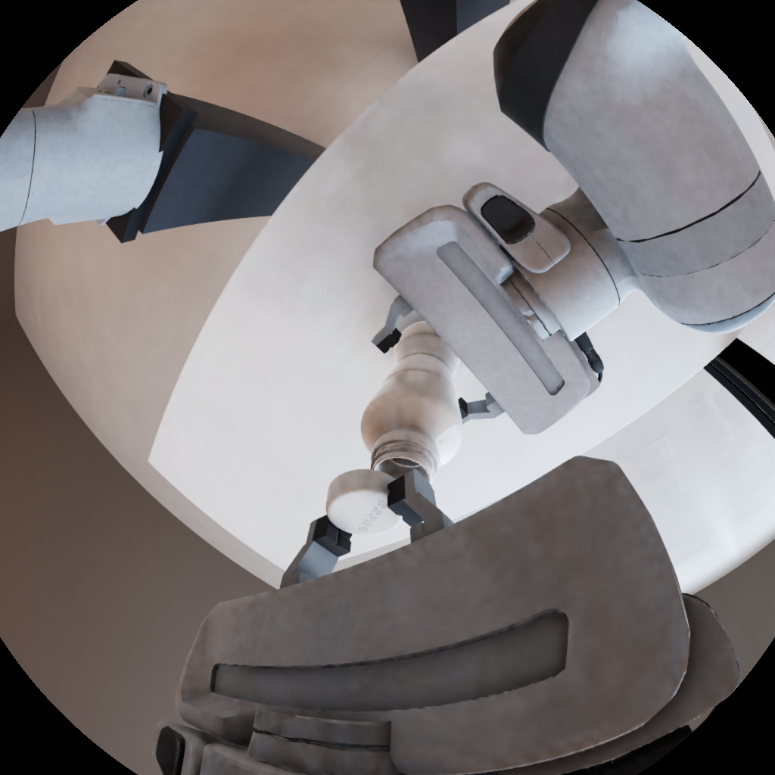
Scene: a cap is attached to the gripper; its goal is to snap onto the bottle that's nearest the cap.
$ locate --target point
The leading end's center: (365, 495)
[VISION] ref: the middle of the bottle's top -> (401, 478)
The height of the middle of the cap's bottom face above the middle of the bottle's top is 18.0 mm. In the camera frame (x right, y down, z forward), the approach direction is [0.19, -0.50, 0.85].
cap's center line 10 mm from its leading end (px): (365, 510)
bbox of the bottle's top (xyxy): [371, 456, 431, 497]
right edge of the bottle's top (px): (430, 485)
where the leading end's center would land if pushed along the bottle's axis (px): (373, 471)
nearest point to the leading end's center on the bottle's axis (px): (395, 503)
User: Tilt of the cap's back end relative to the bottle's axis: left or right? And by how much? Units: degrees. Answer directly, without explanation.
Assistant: 12° right
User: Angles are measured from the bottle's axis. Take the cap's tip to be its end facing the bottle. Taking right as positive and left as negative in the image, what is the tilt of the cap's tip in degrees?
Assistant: -12°
